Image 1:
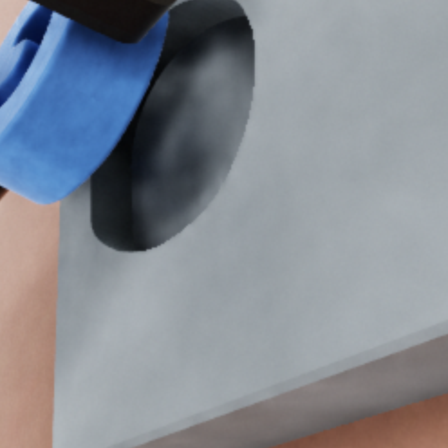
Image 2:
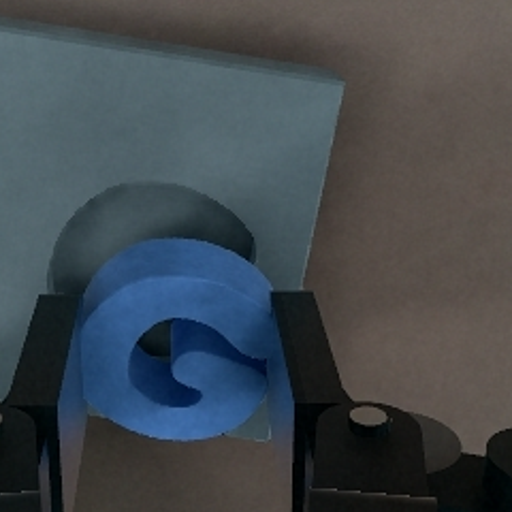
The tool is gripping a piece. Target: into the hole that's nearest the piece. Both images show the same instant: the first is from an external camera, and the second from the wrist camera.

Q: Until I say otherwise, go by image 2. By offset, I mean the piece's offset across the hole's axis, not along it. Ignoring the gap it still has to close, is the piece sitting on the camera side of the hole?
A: No

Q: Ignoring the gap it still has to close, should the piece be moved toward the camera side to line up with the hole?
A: Yes

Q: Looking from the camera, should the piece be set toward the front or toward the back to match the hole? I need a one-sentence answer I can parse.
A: It should be set toward the front.

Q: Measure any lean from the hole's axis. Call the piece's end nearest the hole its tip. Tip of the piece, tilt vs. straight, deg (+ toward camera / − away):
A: 12°

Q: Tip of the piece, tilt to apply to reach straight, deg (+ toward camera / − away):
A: -12°

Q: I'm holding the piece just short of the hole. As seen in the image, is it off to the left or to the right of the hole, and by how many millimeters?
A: To the right, 4.2 mm
